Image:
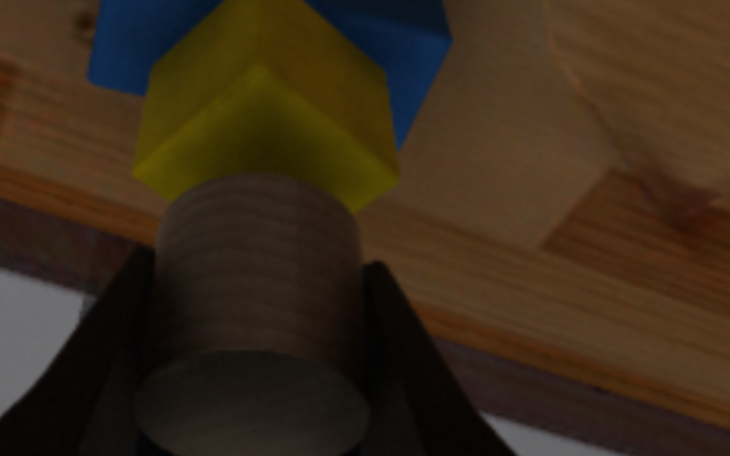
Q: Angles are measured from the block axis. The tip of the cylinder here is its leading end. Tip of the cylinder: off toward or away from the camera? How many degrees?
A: Toward, 4°
